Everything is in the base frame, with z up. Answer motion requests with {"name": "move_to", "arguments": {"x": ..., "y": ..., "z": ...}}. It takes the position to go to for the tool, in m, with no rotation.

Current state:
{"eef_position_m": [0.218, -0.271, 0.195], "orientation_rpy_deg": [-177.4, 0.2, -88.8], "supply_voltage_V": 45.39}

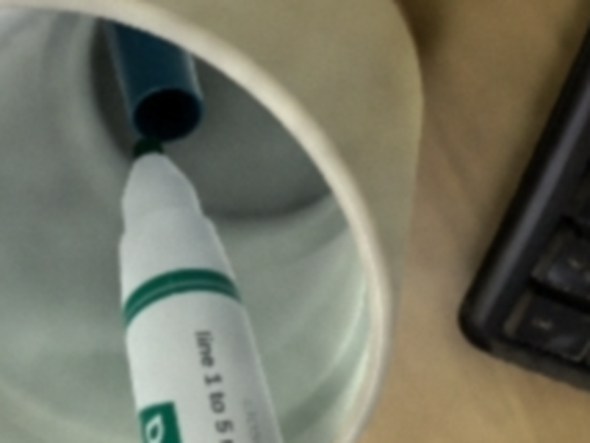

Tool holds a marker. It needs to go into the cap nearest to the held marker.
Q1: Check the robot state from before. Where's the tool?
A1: [0.218, -0.271, 0.195]
